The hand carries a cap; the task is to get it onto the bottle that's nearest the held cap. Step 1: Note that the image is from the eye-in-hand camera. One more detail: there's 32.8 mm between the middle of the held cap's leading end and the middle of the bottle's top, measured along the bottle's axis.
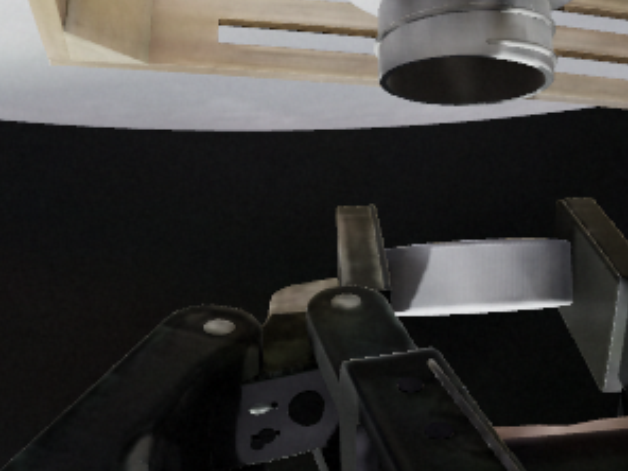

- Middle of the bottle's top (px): (466, 82)
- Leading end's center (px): (468, 251)
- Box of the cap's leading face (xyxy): [364, 238, 572, 261]
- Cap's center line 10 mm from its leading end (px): (470, 303)
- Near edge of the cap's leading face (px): (468, 240)
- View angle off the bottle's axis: 73°
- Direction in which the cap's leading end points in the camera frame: [-0.03, -0.98, 0.21]
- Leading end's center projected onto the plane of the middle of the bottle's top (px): (466, 85)
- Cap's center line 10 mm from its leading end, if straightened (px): (468, 303)
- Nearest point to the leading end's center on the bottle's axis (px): (468, 249)

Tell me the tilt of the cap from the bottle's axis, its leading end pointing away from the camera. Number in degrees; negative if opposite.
-1

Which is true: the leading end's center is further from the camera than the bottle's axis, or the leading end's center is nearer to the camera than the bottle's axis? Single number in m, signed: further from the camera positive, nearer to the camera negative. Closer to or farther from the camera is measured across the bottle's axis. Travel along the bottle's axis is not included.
0.0021
